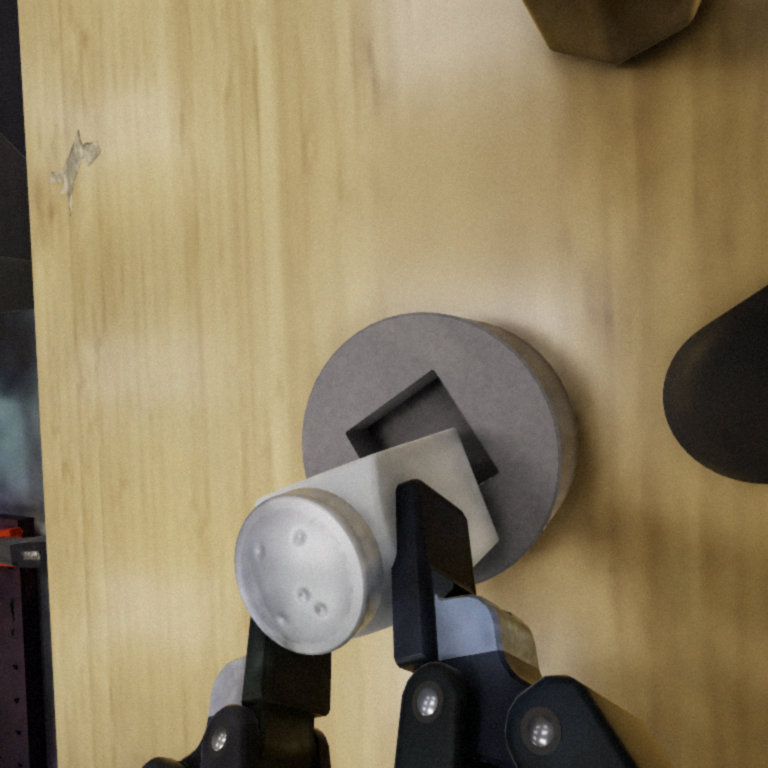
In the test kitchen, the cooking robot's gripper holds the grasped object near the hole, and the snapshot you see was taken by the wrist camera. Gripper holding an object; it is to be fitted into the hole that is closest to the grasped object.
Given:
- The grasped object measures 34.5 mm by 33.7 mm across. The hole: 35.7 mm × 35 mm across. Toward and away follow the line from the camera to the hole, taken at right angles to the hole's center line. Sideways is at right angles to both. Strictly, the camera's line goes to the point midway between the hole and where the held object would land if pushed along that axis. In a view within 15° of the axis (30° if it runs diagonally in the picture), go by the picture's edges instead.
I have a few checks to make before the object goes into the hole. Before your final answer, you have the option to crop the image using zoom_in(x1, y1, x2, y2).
zoom_in(160, 250, 620, 710)
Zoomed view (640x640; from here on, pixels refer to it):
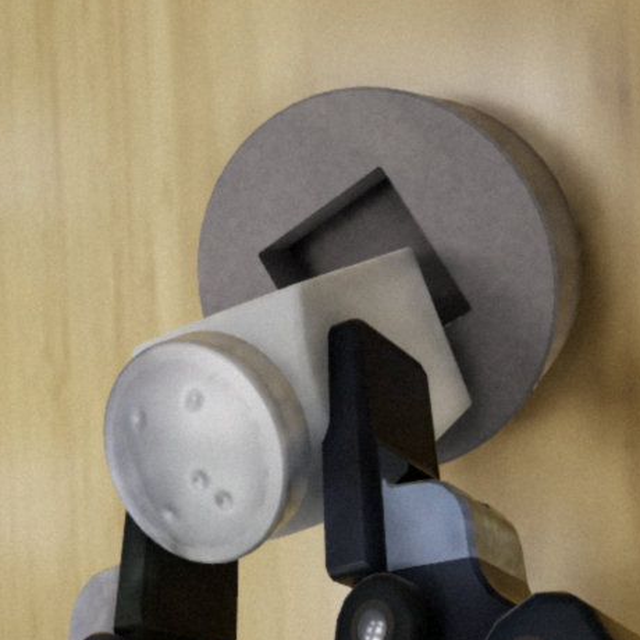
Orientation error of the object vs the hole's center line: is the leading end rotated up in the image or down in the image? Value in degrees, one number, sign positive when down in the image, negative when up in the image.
0
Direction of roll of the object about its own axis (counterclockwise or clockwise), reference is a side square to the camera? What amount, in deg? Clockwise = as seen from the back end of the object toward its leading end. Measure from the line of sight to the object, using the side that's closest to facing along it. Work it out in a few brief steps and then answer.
Across its leading end, its midline runs from (341, 272) to (398, 425)
Square to the camera, that would run from (330, 278) to (411, 420)
So it's rolled about 10° clockwise
Final answer: 10° clockwise
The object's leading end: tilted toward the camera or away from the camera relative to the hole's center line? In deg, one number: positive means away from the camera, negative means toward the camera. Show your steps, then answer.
Leading end at (369, 347)
50 mm back along its center line: (245, 419)
If it were straight, that would be at (252, 417)
The difference has a component of 6.6 px away from the camera
At about 5.38 px/mm, that's 6.6 / 5.38 = 1.2 mm
Its back end leans asin(1.2 / 50) = 1° that way, so its leading end points toward the camera
Final answer: -1
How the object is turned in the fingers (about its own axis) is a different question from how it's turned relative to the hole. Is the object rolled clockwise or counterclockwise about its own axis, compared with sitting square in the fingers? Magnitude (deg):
2° clockwise
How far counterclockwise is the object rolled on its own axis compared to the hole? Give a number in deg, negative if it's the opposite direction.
-12
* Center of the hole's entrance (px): (358, 280)
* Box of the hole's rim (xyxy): [257, 165, 473, 392]
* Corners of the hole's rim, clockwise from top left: (257, 254), (380, 165), (473, 310), (337, 392)
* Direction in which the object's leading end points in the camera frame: [0.45, -0.05, 0.89]
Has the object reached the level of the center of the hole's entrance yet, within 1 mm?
Yes
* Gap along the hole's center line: 0.4 mm
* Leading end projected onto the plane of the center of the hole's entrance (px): (370, 347)
